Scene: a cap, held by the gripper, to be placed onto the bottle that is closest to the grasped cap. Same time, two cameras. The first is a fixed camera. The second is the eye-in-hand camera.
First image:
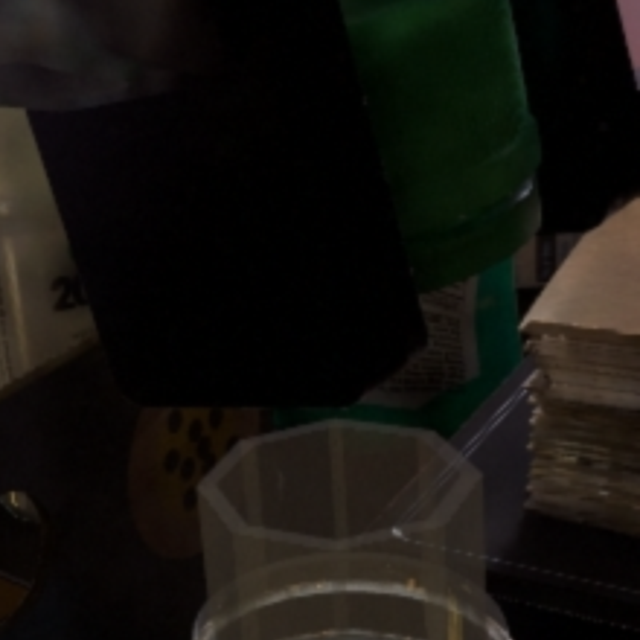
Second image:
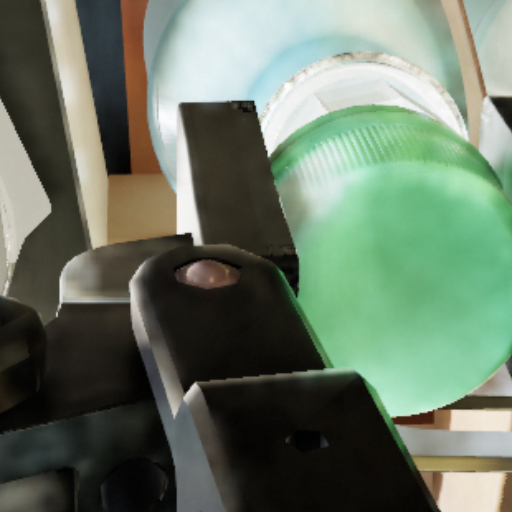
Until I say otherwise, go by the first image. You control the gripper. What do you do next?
Swing the cap's rear end 7° to the right and 3° toward the viewer, pivoting on its leading end. Shift the cap 3 mm to the left and 3 mm toward the viewer. Then push it straight on.
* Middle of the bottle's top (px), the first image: [334, 480]
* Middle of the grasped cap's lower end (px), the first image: [358, 252]
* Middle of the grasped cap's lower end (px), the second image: [366, 224]
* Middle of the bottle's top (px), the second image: [381, 192]
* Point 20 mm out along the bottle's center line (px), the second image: [411, 232]
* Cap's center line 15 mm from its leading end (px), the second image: [393, 281]
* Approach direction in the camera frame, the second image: [0.02, -0.29, 0.96]
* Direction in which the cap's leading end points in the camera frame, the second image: [-0.01, -0.42, 0.91]
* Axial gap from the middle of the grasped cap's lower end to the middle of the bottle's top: 18 mm
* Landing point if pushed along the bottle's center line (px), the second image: [343, 189]
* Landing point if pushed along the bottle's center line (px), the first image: [370, 459]
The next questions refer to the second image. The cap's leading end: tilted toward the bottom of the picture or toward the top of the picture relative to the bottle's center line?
Up
